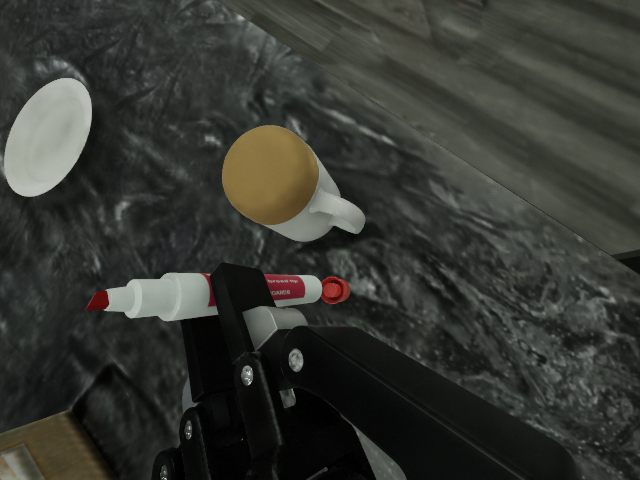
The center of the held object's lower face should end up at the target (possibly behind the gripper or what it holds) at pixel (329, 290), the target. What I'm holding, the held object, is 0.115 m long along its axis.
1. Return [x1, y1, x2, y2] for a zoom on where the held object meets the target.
[250, 240, 350, 340]
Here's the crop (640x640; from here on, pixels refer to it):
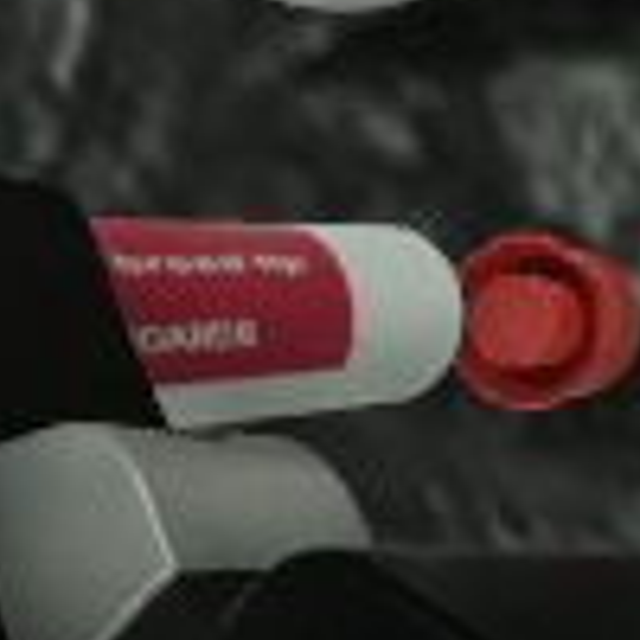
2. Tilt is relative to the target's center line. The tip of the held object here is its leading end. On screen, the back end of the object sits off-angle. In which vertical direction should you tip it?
Up
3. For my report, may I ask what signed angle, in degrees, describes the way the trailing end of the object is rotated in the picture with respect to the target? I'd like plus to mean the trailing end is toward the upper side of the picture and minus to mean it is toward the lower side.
-3°
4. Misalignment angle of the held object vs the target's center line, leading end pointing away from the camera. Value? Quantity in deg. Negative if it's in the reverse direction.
-14
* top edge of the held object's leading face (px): x=393, y=227
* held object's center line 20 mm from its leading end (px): x=269, y=319
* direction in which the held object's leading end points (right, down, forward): [0.53, 0.12, 0.84]
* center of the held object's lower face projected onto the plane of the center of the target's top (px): x=435, y=314
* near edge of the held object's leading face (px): x=465, y=316
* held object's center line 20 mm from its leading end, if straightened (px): x=318, y=310
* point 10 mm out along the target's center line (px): x=484, y=320
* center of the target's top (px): x=511, y=320
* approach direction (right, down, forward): [0.30, 0.18, 0.94]
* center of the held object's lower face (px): x=393, y=313
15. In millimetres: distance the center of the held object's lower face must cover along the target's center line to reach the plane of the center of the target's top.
Can't tell exactly from this far: roughly 9 to 28 mm. A closer look would settle it.
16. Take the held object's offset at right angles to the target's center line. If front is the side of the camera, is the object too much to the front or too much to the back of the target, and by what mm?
Too much to the back, 8.4 mm.
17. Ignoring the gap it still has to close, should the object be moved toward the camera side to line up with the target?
Yes
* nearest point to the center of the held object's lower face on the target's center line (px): x=474, y=319
